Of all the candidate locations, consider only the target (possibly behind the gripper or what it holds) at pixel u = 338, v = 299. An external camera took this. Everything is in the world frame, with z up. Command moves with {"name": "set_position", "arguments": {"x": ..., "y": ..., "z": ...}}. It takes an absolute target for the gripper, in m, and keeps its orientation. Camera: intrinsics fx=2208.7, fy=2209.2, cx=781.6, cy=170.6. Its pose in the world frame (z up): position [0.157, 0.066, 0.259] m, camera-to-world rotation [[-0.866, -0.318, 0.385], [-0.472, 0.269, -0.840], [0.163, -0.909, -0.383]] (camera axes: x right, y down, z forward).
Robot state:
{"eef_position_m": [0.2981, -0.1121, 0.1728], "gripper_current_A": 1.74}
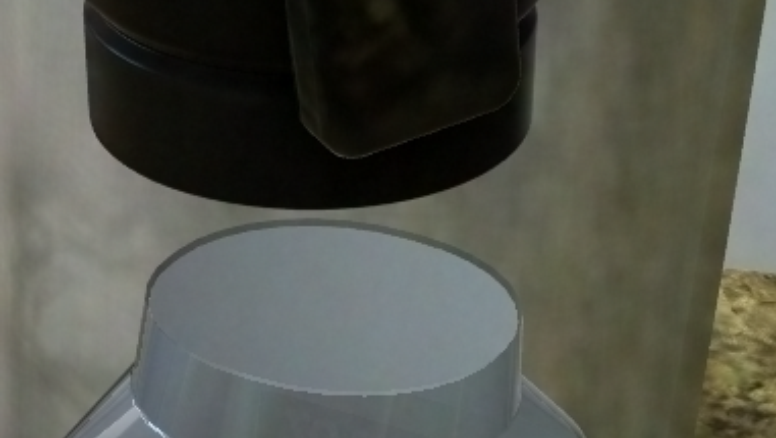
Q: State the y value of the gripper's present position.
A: -0.1121 m
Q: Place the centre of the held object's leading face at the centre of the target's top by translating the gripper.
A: {"name": "set_position", "arguments": {"x": 0.2940, "y": -0.1139, "z": 0.1506}}
